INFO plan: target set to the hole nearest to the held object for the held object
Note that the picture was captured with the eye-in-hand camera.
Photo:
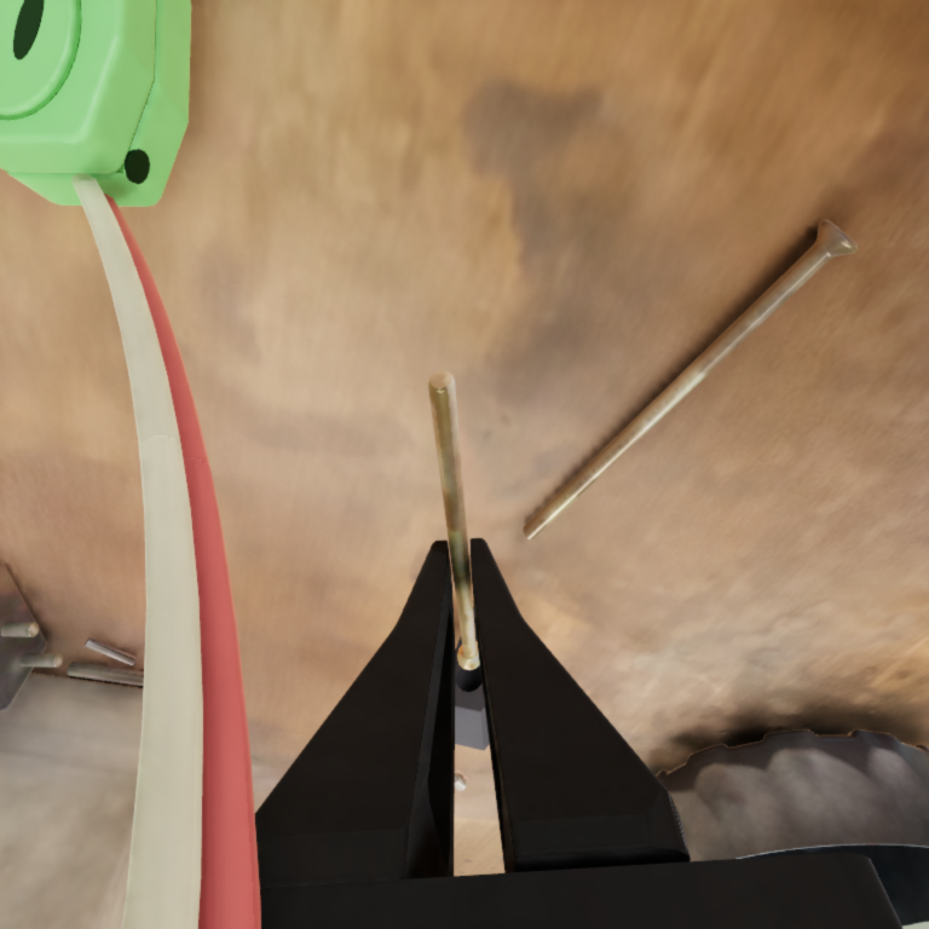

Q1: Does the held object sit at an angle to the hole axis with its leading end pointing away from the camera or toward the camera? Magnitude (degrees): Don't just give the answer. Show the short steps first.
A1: If it were straight, the held object would be seen about 31° from end-on
It's seen about 18° from end-on
Its tail end leans 31 - 18 = 13° toward the camera, so its leading end points away from the camera
Answer: 13° away
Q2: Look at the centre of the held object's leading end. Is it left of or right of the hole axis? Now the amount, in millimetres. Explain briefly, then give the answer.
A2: Leading end at (470, 656), hole at (469, 677)
Gap along the axis ≈ 19.0 mm
Pushed straight in, it lands at (473, 687)
Its miss has a component of 2.8 px right
Scale that way ≈ 3.0 px/mm
Offset = 2.8 / 3.0 = 0.9 mm
Answer: 0.9 mm right
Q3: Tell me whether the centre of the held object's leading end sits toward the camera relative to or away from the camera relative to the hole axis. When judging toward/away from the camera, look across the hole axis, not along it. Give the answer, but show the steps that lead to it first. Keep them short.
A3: Leading end at (470, 656), hole at (469, 677)
Gap along the axis ≈ 19.0 mm
Pushed straight in, it lands at (473, 687)
Its miss has a component of 9.9 px toward the camera
Scale that way ≈ 2.79 px/mm
Offset = 9.9 / 2.79 = 3.5 mm
Answer: Toward
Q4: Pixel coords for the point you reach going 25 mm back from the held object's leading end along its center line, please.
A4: (467, 627)
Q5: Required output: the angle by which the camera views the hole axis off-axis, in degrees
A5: 29
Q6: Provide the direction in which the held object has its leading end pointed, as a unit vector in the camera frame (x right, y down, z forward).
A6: [0.04, 0.58, 0.81]
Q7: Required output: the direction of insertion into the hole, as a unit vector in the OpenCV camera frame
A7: [0.06, 0.75, 0.66]
